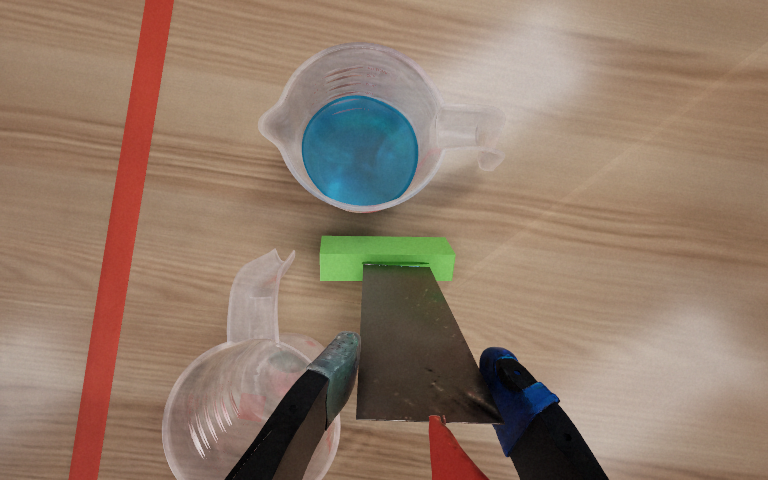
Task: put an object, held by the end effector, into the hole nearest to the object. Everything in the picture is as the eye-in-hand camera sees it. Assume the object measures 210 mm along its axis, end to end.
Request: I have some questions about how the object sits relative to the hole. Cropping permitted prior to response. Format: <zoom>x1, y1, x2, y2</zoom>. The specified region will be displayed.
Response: <zoom>240, 160, 560, 480</zoom>
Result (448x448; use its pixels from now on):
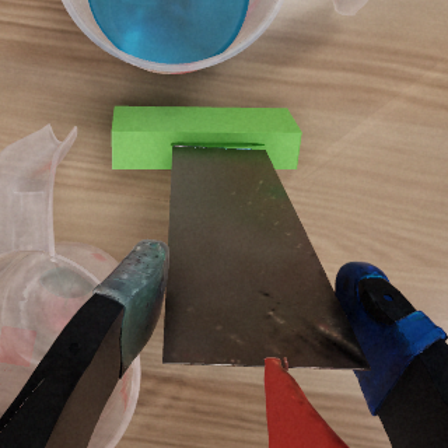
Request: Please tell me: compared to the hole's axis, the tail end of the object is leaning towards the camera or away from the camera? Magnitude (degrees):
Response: 10° towards
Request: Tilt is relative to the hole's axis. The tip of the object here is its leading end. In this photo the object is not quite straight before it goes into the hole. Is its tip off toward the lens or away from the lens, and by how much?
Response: Away from the lens, 10°
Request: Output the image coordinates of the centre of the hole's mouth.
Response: (218, 144)
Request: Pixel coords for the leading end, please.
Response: (219, 147)
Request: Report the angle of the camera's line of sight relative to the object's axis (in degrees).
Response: 18
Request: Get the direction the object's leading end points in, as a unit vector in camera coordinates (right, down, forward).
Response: [-0.06, -0.24, 0.97]
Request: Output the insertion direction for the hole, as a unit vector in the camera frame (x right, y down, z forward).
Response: [-0.10, -0.39, 0.91]
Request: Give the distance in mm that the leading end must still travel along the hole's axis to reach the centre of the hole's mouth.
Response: 3 mm
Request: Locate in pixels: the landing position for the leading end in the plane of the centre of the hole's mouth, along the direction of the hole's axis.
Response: (218, 145)
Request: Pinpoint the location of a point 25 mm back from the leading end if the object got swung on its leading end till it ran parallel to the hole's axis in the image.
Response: (226, 174)
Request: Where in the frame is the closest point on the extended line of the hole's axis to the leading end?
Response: (218, 147)
